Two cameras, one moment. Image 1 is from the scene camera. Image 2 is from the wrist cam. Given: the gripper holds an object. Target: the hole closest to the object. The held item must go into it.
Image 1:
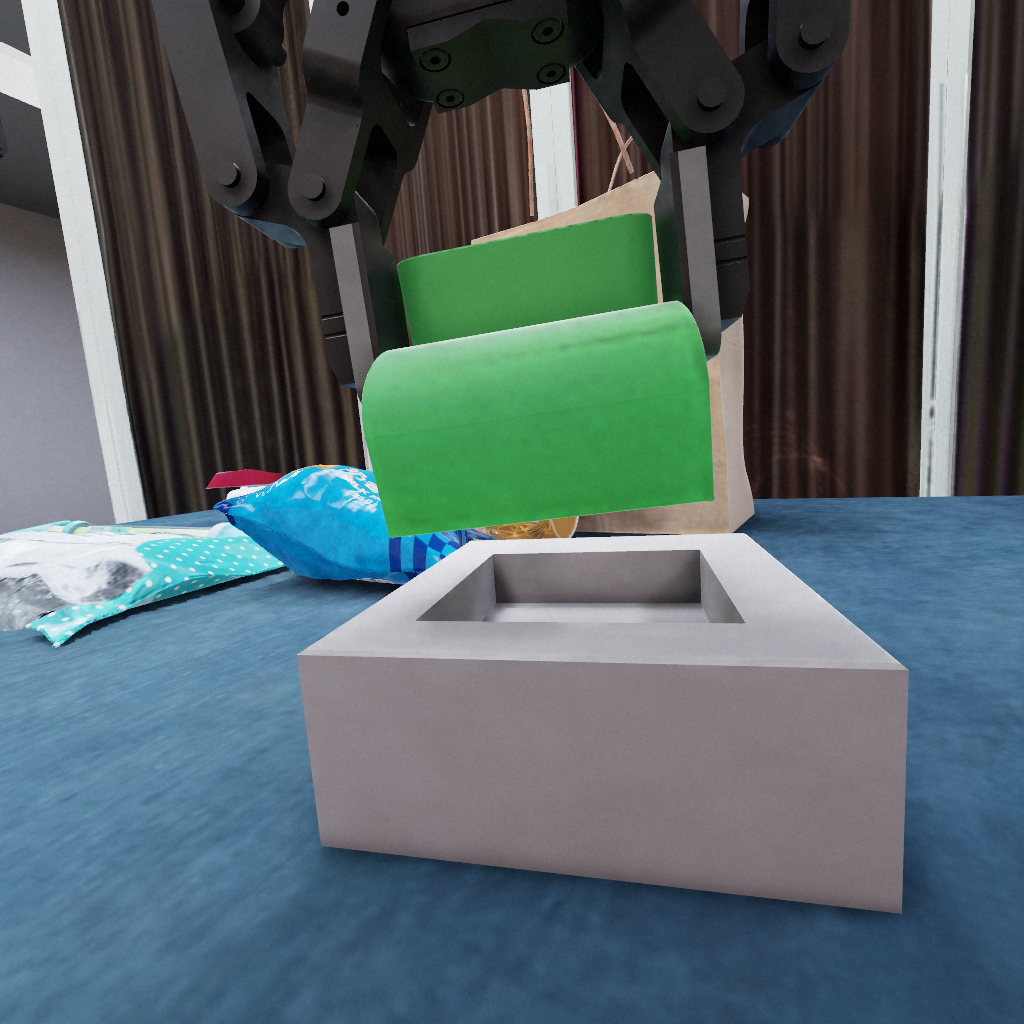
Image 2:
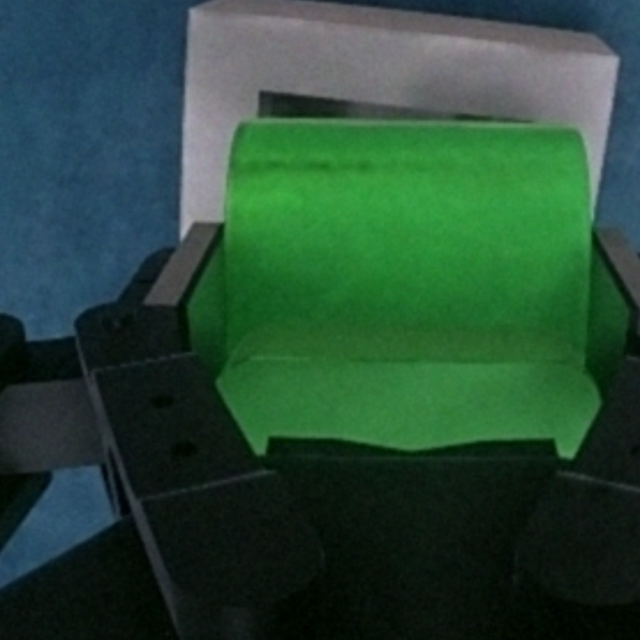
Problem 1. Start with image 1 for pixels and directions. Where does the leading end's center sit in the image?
(550, 478)

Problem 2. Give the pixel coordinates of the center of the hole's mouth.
(582, 578)

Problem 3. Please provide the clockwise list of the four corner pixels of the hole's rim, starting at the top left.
(414, 621), (492, 554), (699, 549), (745, 623)

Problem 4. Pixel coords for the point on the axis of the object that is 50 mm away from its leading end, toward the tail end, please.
(519, 258)

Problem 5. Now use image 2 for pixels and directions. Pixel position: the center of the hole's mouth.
(384, 238)

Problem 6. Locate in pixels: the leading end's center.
(405, 270)

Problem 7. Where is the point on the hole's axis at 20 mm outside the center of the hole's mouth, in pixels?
(376, 271)

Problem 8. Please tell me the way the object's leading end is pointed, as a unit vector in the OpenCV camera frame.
[-0.02, -0.08, 1.00]

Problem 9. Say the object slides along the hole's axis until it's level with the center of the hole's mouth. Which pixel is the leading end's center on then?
(411, 226)

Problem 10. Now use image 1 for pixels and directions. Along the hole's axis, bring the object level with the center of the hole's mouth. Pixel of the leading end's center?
(556, 583)

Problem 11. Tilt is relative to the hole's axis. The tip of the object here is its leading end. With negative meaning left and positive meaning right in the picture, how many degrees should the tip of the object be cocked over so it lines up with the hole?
-4°

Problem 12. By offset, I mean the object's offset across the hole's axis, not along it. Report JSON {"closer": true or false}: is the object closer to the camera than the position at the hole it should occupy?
{"closer": true}

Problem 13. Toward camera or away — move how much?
3 mm away from the camera.

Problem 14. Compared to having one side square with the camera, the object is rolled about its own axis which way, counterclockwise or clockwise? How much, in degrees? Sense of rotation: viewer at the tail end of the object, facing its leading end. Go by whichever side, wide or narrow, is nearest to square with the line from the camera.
Clockwise, 4°

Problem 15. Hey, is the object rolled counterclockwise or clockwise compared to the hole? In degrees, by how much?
Counterclockwise, 5°

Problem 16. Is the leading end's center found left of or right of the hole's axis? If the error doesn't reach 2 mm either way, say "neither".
Left

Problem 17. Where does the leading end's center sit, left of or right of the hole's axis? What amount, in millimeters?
Left, 7 mm

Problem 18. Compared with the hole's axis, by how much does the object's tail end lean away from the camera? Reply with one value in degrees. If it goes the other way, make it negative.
-11

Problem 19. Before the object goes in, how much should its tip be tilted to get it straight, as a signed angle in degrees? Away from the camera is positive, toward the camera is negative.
-11°

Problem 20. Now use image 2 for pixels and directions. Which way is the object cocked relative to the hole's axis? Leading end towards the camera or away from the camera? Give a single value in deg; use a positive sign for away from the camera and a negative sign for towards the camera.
+11

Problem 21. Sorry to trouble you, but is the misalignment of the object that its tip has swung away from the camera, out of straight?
Yes
